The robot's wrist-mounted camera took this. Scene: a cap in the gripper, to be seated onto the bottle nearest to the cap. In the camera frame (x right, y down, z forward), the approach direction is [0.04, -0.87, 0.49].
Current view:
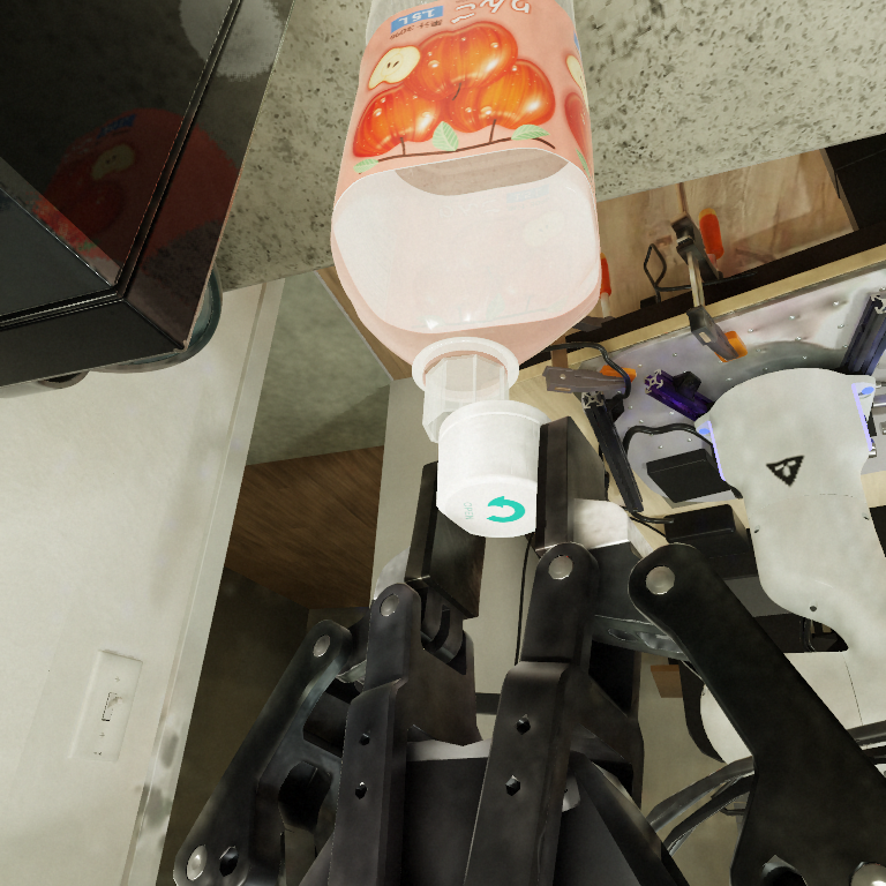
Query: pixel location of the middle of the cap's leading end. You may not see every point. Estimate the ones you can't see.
x=496, y=436
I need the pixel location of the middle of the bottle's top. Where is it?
x=466, y=429
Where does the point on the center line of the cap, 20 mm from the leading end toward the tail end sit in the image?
x=496, y=500
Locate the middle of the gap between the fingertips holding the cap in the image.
x=511, y=460
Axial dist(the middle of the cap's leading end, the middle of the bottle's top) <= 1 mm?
no
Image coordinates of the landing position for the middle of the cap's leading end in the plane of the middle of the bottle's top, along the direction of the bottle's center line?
x=497, y=410
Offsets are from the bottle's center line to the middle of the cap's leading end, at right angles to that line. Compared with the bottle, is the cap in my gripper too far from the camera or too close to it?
It's too close to the camera.
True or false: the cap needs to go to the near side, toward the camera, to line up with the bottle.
False
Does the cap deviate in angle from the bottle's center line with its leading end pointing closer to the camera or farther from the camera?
farther
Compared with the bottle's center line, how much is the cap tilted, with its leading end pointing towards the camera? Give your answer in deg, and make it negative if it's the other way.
-7
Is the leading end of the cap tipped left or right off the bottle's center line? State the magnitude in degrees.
right, 1 degree
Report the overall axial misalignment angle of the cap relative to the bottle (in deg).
7 degrees
